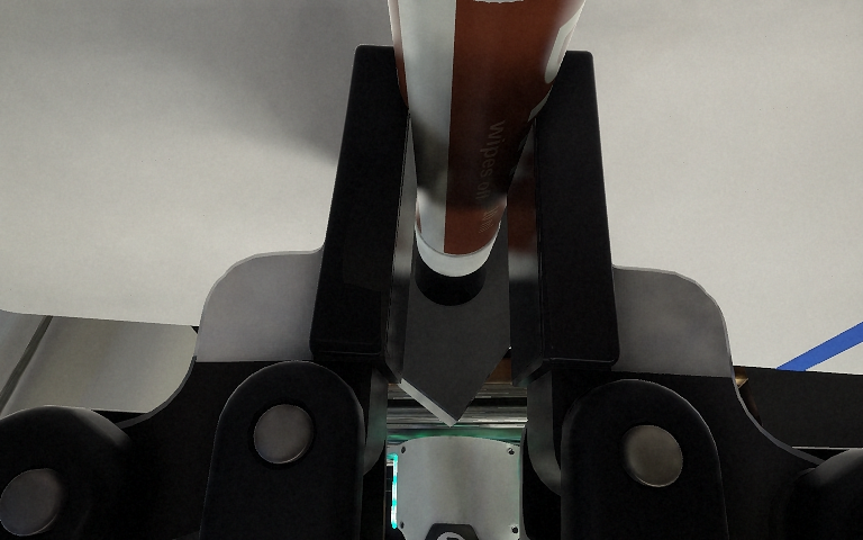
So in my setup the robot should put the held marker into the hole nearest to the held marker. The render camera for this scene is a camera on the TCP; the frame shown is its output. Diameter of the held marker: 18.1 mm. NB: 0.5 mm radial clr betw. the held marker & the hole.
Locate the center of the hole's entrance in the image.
(450, 270)

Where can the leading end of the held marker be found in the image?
(454, 240)

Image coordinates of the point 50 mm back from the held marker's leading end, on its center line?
(467, 132)

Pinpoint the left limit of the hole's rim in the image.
(414, 266)

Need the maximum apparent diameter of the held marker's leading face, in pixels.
75 px

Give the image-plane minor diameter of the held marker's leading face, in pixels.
71 px

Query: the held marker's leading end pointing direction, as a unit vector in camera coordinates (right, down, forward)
[0.01, 0.24, 0.97]

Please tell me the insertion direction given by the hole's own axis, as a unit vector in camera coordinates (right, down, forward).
[0.00, 0.34, 0.94]

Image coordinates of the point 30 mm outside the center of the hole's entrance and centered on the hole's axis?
(455, 220)

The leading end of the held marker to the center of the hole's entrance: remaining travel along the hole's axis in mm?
12 mm

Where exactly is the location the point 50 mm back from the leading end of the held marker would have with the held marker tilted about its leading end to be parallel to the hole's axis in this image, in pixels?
(470, 99)

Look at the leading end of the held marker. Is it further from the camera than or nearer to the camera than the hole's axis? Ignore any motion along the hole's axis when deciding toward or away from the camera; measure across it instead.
Further

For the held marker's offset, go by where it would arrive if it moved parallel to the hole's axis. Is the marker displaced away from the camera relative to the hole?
Yes

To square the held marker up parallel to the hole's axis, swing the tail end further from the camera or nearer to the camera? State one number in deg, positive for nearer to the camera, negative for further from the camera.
-6

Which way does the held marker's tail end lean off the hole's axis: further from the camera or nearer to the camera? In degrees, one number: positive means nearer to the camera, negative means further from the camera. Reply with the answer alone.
6
